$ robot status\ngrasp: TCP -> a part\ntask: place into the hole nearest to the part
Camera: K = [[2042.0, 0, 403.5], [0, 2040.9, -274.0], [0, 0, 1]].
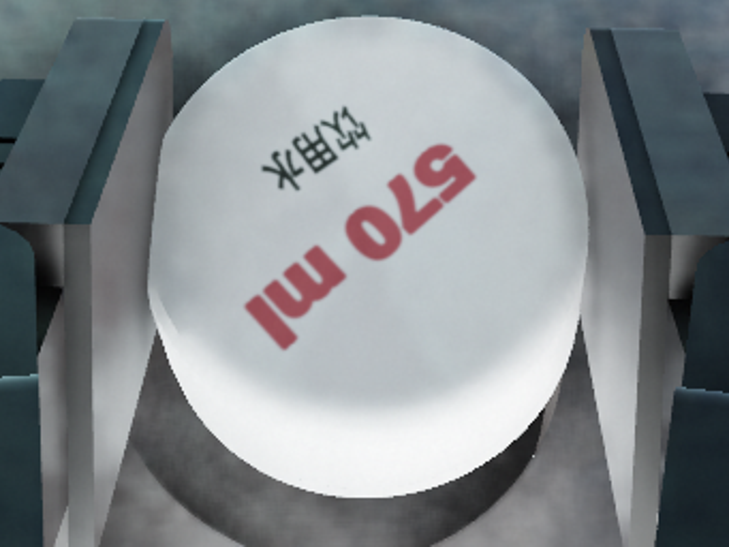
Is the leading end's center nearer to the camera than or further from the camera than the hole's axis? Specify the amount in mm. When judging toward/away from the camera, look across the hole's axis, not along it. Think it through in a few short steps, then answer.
Leading end at (370,293), hole at (337,328)
Gap along the axis ≈ 5.7 mm
Pushed straight in, it lands at (365,318)
Its miss has a component of 14.9 px further from the camera
Scale that way ≈ 12.16 px/mm
Offset = 14.9 / 12.16 = 1.2 mm
=> Further, 1.2 mm

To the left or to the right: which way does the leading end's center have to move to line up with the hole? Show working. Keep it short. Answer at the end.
Leading end at (370,293), hole at (337,328)
Gap along the axis ≈ 5.7 mm
Pushed straight in, it lands at (365,318)
Its miss has a component of 25.5 px to the right
Scale that way ≈ 12.41 px/mm
Offset = 25.5 / 12.41 = 2.1 mm
=> Left

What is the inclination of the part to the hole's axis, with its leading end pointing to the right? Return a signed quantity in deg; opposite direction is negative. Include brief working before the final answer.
Leading end at (370,293)
10 mm back along its center line: (365,246)
If it were straight, that would be at (381,246)
The difference has a component of 15.5 px to the left
At about 13.42 px/mm, that's 15.5 / 13.42 = 1.2 mm
Its rear end leans asin(1.2 / 10) = 7° that way, so its leading end points to the right
=> 7

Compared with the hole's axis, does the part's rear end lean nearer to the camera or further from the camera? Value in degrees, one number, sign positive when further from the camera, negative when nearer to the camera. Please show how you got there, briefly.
Leading end at (370,293)
10 mm back along its center line: (365,246)
If it were straight, that would be at (381,246)
The difference has a component of 2.9 px nearer to the camera
At about 12.85 px/mm, that's 2.9 / 12.85 = 0.2 mm
Its rear end leans asin(0.2 / 10) = 1° that way, so its leading end points further from the camera
=> -1

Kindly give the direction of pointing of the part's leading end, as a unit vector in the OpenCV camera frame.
[0.03, 0.58, 0.81]
